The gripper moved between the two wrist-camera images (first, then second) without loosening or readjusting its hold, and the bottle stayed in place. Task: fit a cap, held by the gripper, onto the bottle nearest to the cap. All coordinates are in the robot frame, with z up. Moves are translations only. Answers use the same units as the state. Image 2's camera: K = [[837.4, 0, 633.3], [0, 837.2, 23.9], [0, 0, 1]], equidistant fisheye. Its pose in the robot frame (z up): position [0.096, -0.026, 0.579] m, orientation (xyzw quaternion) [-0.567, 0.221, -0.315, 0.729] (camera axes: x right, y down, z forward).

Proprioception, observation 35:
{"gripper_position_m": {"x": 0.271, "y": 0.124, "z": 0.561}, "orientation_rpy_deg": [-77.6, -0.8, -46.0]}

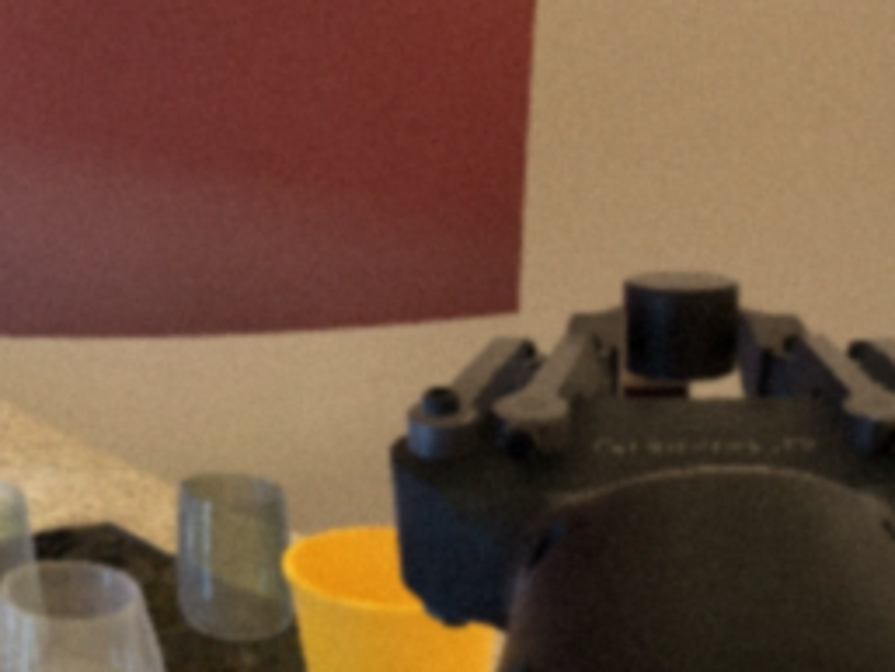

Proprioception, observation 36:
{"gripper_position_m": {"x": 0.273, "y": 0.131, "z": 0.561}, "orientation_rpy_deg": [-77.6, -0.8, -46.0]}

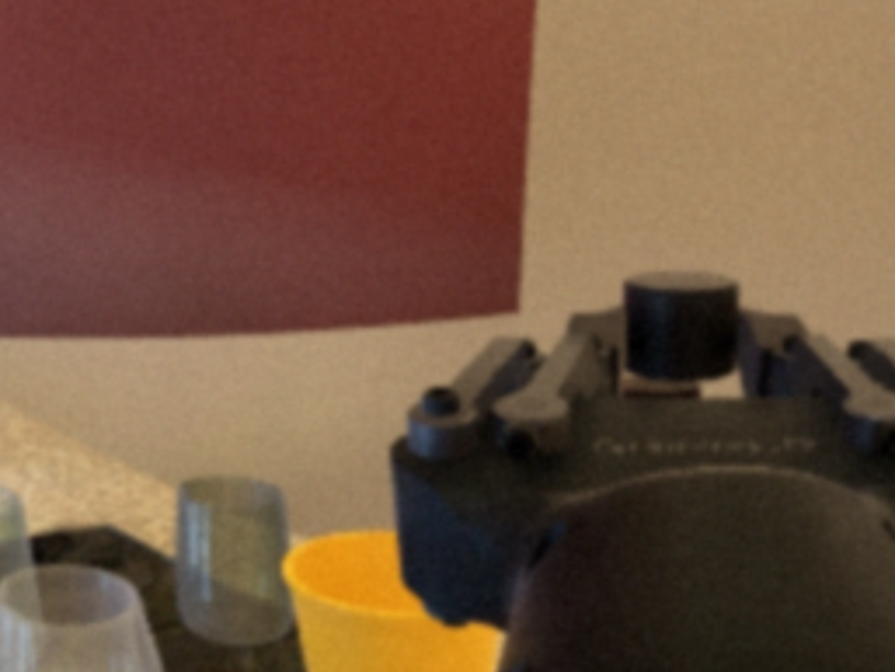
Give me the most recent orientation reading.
[-77.6, -0.8, -46.0]

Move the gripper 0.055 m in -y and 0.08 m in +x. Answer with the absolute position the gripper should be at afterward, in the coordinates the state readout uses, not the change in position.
{"x": 0.353, "y": 0.076, "z": 0.561}

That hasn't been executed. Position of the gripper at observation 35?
{"x": 0.271, "y": 0.124, "z": 0.561}
